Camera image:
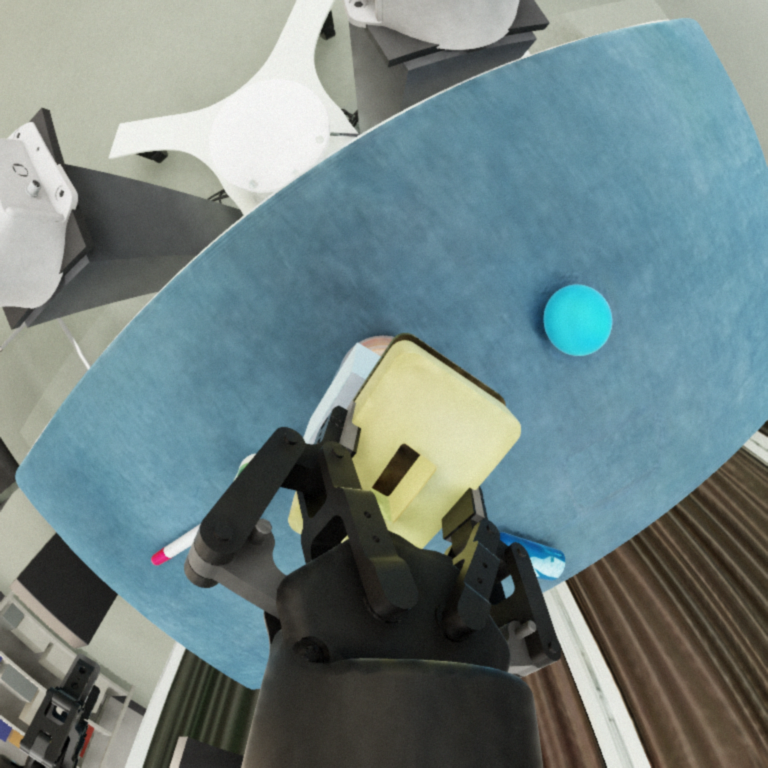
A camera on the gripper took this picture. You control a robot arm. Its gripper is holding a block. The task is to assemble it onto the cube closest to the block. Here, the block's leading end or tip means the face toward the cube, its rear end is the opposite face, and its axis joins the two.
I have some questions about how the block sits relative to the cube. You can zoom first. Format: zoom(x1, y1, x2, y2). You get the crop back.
zoom(150, 220, 510, 580)
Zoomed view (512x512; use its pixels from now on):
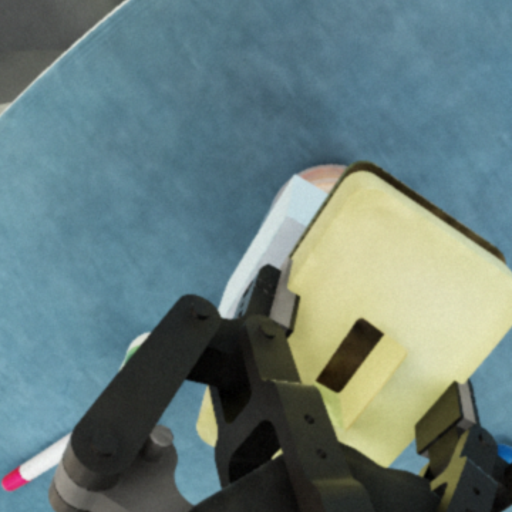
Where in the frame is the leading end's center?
(350, 324)
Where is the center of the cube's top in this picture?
(317, 328)
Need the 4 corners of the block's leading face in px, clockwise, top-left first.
(356, 151), (510, 253), (345, 454), (202, 385)
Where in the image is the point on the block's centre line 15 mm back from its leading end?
(353, 345)
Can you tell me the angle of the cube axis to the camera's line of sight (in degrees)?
29.2
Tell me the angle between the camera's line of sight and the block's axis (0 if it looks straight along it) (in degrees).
29.2
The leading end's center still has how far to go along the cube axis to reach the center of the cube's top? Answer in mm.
17.0 mm
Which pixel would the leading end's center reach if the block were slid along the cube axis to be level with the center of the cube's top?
(348, 304)
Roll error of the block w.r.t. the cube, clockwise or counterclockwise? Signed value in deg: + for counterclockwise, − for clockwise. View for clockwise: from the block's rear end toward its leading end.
-0.7
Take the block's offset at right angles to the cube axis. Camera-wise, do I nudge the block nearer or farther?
farther
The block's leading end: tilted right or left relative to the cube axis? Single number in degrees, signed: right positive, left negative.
-0.1
